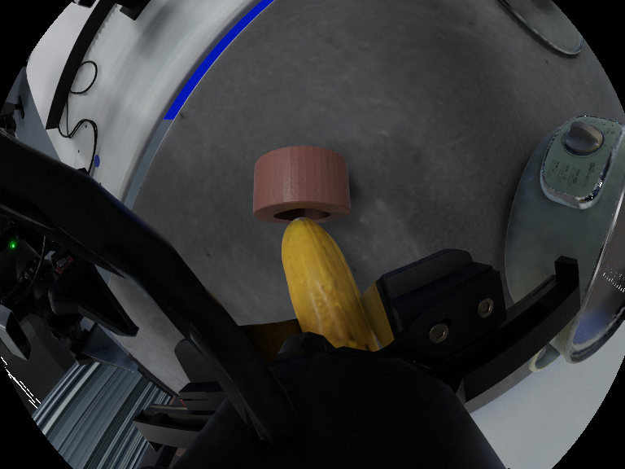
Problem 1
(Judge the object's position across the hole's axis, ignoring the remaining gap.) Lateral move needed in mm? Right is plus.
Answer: 3.6 mm
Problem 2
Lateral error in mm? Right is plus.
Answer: -3.6 mm
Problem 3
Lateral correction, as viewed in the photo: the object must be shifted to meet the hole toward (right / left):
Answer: Right
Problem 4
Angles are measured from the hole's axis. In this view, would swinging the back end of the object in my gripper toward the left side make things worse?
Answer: No
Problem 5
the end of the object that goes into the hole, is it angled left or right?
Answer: left
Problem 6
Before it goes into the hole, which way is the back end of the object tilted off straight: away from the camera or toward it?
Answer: The back end is tilted 9° toward the camera.
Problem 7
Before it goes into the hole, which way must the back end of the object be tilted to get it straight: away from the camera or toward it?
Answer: The back end must be tilted 9° away from the camera.
